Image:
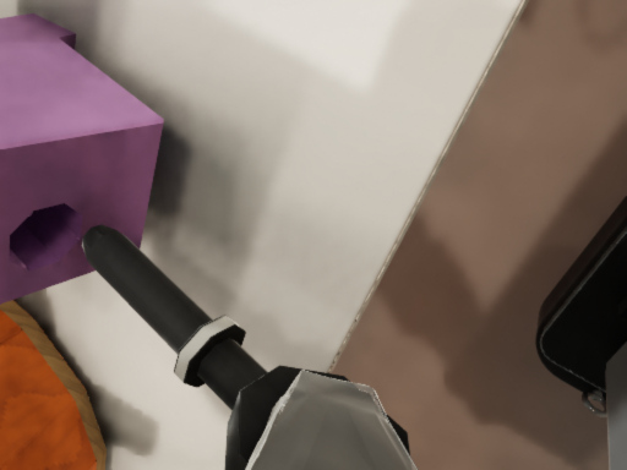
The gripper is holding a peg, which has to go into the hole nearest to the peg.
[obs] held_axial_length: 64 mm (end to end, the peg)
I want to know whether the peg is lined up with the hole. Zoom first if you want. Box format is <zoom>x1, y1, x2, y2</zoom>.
<zoom>0, 120, 250, 370</zoom>
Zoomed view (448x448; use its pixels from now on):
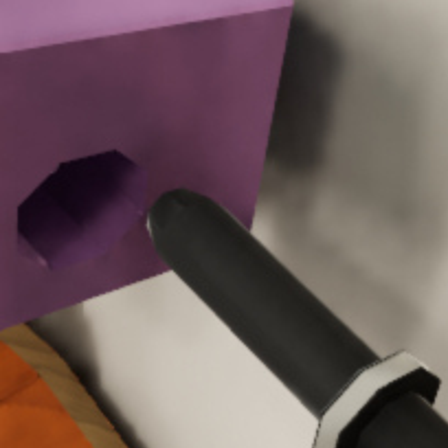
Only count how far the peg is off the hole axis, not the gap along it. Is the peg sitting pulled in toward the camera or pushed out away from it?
Pushed out away from the camera, 2.9 mm.
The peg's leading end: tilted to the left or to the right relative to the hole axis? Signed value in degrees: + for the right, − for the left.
0
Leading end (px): [168, 208]
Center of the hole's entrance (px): [84, 211]
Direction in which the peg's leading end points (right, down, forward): [-0.72, -0.56, 0.41]
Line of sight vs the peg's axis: 51°
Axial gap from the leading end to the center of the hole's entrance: 3.8 mm
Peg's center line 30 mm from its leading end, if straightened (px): [375, 409]
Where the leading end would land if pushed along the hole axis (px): [146, 186]
